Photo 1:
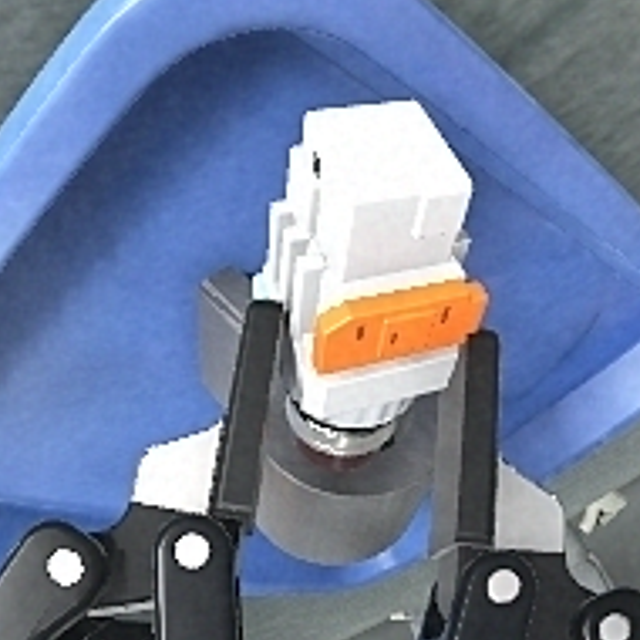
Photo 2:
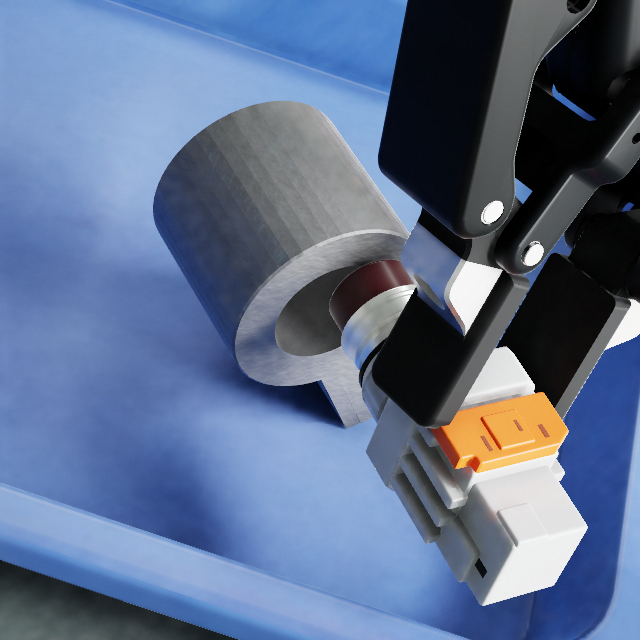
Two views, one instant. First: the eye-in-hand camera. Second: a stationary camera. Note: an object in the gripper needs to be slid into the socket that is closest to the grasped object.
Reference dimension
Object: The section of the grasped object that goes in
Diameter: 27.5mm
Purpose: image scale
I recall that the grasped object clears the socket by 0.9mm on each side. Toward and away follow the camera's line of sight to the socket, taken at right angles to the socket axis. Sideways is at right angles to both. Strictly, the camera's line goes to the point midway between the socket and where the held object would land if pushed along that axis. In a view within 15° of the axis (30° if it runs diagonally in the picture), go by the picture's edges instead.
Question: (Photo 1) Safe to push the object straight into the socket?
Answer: No. Swing the object's tail end 2.1° toward the camera, pivoting on its leading end. Shift the object 2 mm right and 10 mm away from the camera. Then slide it straight in.
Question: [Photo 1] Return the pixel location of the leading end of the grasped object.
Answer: [337, 431]
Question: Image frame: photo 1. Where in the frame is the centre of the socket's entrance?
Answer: [352, 400]
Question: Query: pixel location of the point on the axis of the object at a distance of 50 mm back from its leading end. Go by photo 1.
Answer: [366, 285]
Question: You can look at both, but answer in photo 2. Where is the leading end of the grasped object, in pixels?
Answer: [368, 288]
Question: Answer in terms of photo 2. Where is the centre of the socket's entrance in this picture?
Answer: [331, 311]
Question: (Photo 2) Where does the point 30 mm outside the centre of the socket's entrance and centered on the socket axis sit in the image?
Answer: [391, 405]
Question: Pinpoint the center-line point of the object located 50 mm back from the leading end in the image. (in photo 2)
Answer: [470, 453]
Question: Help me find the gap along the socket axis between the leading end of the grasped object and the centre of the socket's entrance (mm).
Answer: 2 mm
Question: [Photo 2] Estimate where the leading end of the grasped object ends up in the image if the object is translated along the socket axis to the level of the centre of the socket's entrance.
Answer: [364, 283]
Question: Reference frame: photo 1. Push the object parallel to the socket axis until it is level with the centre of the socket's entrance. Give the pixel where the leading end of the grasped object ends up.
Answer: [336, 435]
